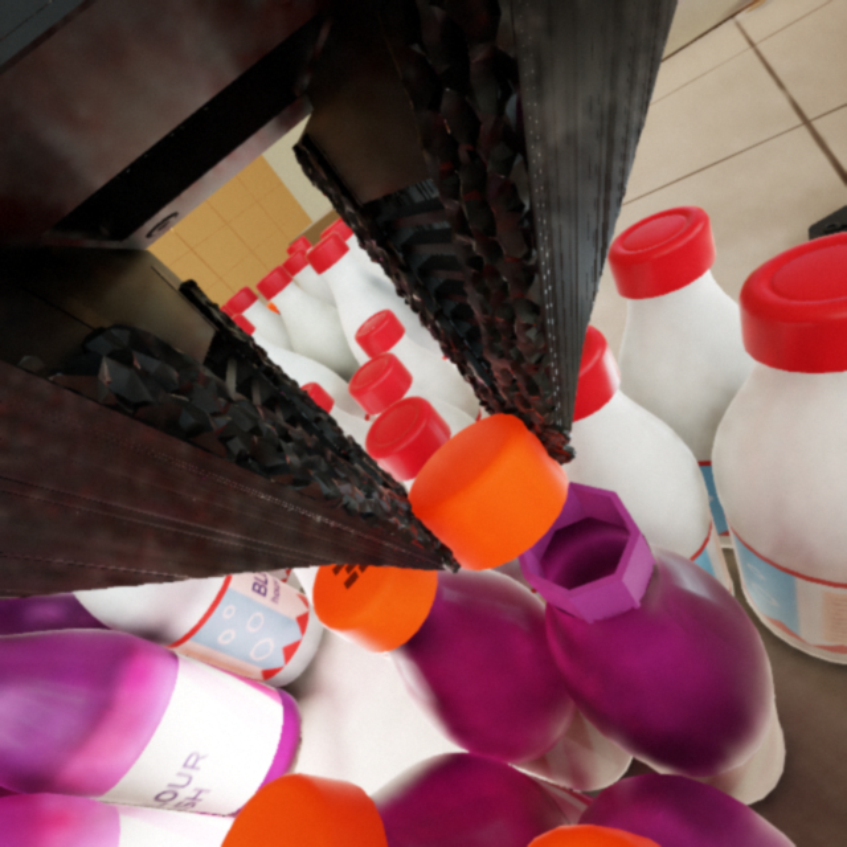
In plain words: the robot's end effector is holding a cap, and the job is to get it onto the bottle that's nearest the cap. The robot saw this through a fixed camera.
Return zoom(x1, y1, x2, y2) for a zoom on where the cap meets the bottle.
zoom(400, 350, 710, 660)
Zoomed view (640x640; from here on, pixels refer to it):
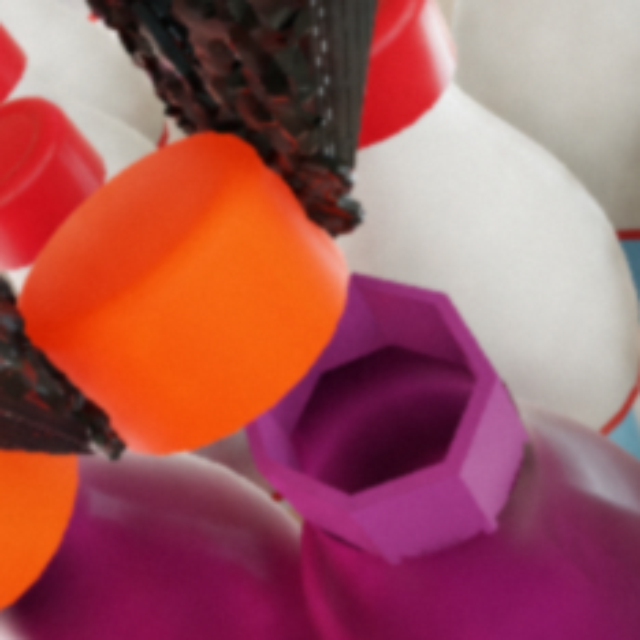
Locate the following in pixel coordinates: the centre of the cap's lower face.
(214, 329)
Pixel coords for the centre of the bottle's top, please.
(353, 380)
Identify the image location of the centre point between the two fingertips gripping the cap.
(190, 306)
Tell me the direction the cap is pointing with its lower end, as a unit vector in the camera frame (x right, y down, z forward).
[0.64, 0.73, 0.24]
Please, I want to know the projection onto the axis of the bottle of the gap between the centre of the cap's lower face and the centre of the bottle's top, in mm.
6.2 mm
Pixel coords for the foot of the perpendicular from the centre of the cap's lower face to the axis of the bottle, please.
(329, 347)
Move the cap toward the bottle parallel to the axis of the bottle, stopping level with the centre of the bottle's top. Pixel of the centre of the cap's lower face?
(239, 359)
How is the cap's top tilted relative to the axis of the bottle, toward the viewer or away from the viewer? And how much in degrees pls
Away, 18°
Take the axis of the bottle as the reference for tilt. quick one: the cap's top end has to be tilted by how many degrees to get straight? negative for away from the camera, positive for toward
+18°
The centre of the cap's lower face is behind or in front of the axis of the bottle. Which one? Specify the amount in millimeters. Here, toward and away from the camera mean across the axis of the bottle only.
Behind, 9.6 mm
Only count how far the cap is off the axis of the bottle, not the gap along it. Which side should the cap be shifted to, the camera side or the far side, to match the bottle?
The camera side, 9.6 mm.
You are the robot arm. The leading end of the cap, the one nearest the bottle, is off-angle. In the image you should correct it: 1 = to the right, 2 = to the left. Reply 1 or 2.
2
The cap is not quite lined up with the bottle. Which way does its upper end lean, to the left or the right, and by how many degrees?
To the left, 2°
